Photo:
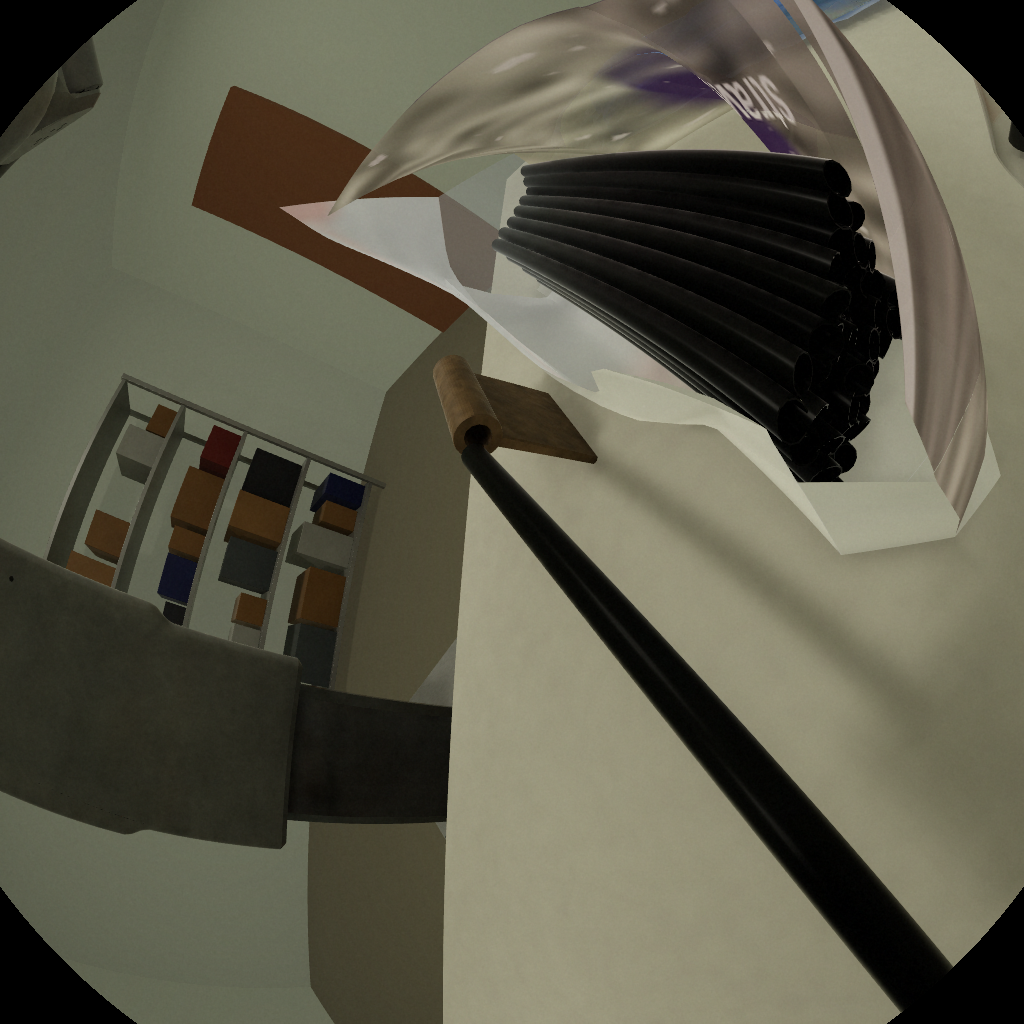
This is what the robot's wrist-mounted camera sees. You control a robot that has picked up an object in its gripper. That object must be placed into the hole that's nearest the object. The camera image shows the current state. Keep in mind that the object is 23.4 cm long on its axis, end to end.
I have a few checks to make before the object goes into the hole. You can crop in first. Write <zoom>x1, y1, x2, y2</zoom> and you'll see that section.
<zoom>410, 400, 520, 510</zoom>
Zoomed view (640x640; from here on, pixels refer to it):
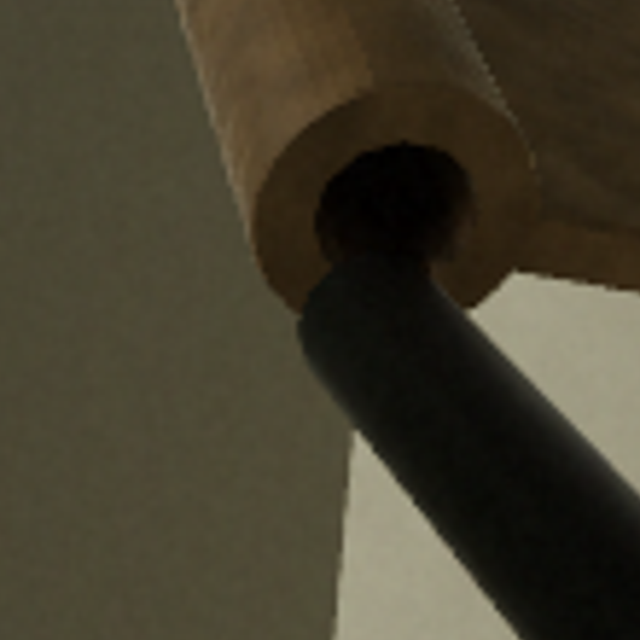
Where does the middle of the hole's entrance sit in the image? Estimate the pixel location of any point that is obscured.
(397, 216)
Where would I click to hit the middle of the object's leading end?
(371, 323)
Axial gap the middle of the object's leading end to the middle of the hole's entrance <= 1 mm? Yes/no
no
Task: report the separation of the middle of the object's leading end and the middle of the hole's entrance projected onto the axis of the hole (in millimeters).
8.0 mm
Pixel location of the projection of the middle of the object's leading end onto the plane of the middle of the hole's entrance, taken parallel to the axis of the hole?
(344, 251)
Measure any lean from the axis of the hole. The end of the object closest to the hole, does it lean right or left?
It leans left.
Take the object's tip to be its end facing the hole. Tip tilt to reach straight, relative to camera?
8° toward the camera.
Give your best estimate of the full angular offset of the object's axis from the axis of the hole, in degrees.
13°
